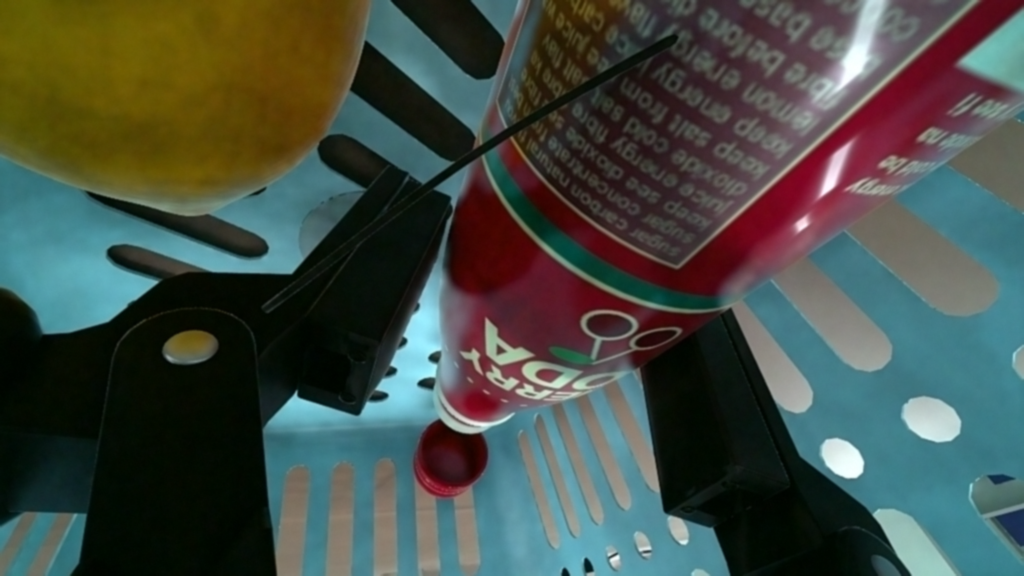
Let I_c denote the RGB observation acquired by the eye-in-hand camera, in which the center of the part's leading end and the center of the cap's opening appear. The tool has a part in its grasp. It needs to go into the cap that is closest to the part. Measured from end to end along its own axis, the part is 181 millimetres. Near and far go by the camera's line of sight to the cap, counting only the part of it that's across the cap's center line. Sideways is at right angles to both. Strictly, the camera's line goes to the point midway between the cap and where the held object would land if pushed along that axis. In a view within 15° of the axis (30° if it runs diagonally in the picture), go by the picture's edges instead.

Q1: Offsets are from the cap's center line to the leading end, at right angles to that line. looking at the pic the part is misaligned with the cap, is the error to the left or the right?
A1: to the left
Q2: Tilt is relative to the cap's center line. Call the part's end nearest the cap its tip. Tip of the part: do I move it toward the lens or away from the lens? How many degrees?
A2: Toward the lens, 9.7°
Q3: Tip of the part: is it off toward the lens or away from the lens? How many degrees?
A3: Away from the lens, 9.7°
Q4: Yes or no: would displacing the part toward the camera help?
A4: Yes
